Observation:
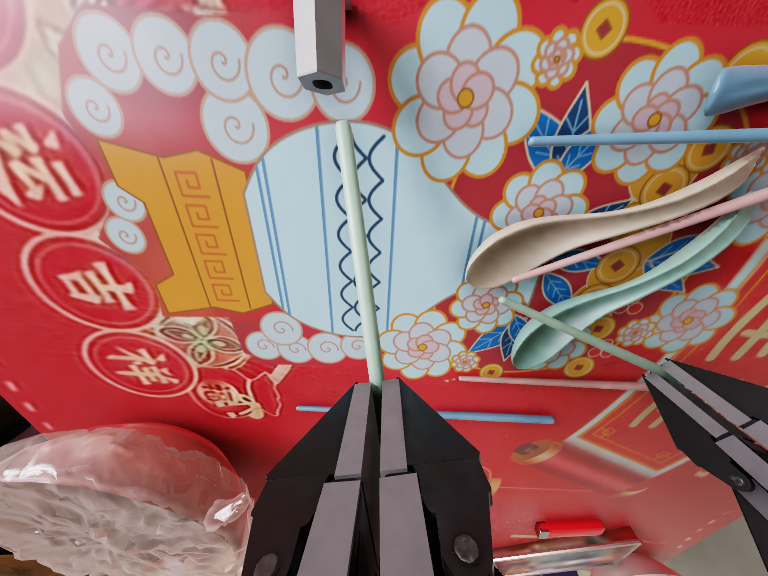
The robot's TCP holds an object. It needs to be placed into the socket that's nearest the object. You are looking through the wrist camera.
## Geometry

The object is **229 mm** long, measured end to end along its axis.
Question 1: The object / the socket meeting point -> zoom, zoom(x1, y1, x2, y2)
zoom(260, 40, 410, 190)
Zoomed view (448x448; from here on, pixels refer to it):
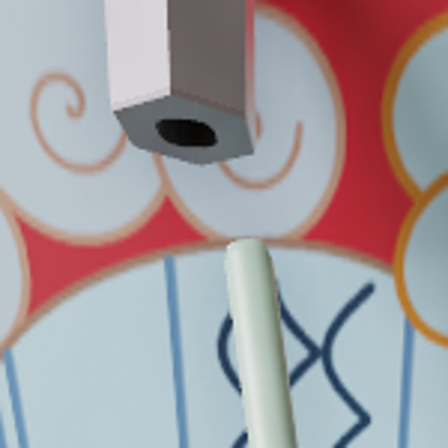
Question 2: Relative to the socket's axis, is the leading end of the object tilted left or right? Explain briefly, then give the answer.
Leading end at (247, 247)
10 mm back along its center line: (257, 323)
If it were straight, that would be at (248, 334)
The difference has a component of 8.6 px right
At about 7.85 px/mm, that's 8.6 / 7.85 = 1.1 mm
Its tail end leans asin(1.1 / 10) = 6° that way, so its leading end points left
Final answer: Left
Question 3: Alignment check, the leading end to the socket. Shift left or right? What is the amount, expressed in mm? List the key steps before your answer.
Leading end at (247, 247), socket at (186, 133)
Gap along the axis ≈ 11.5 mm
Pushed straight in, it lands at (246, 138)
Its miss has a component of 59.9 px right
Scale that way ≈ 8.42 px/mm
Offset = 59.9 / 8.42 = 7.1 mm
Final answer: Left, 7.1 mm
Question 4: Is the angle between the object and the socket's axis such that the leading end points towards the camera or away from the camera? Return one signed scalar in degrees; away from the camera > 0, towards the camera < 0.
20
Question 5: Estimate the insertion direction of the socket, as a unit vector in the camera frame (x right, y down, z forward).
[0.04, -0.95, -0.30]
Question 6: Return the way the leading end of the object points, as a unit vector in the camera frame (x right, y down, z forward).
[-0.13, -0.99, 0.02]
